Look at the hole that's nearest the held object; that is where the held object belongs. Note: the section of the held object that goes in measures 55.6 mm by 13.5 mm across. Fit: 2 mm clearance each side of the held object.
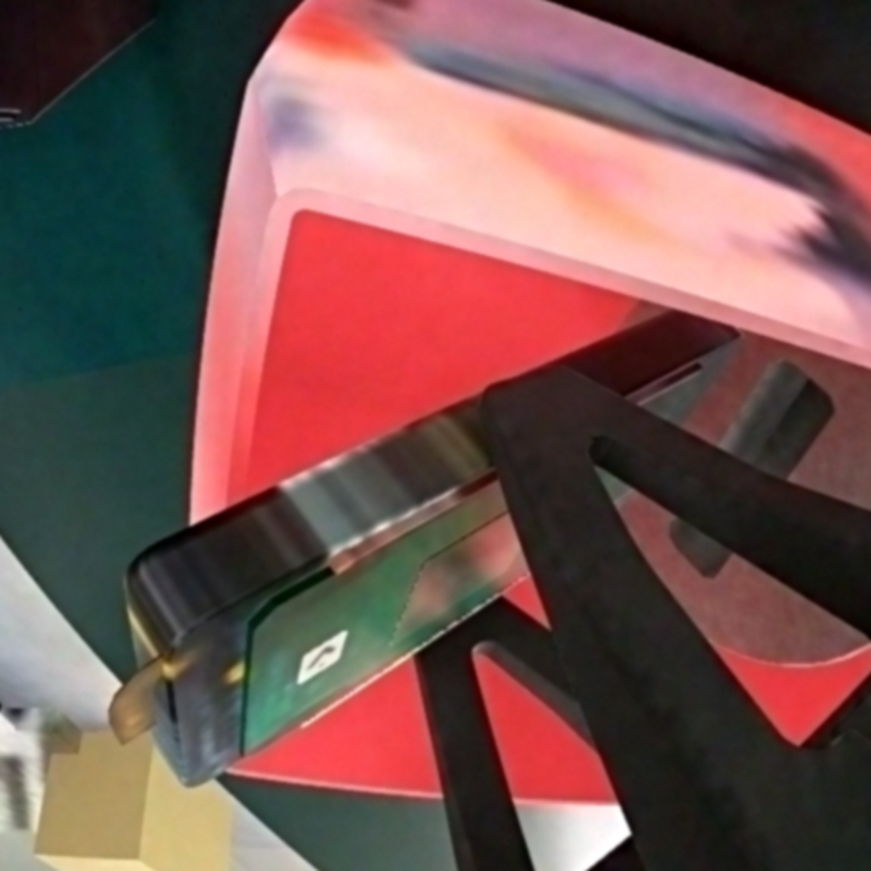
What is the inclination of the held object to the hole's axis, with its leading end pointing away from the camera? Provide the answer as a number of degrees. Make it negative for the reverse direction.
+1
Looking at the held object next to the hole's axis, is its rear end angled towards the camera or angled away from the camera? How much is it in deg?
1 degree towards
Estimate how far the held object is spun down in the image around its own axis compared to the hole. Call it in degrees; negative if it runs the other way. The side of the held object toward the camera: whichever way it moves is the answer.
+6
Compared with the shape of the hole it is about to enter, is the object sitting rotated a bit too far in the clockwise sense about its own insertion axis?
Yes
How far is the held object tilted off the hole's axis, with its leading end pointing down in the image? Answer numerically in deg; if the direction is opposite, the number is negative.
-7
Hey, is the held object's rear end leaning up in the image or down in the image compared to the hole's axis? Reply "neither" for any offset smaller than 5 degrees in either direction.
down
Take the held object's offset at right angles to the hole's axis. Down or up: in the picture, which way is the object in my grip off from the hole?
up
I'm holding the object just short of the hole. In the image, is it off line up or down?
up
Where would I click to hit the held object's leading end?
[665, 406]
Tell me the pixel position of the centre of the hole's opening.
[742, 476]
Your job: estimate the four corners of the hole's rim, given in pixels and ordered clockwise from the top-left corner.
[778, 349], [839, 404], [710, 584], [662, 533]
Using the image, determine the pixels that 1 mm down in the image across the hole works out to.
4.5
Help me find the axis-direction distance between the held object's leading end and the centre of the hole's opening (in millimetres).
18.9
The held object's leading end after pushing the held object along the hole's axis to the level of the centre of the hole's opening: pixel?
[719, 388]
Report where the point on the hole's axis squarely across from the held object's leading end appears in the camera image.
[690, 501]
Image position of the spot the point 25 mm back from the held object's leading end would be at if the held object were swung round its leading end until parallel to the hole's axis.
[578, 436]
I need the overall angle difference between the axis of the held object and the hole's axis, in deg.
7
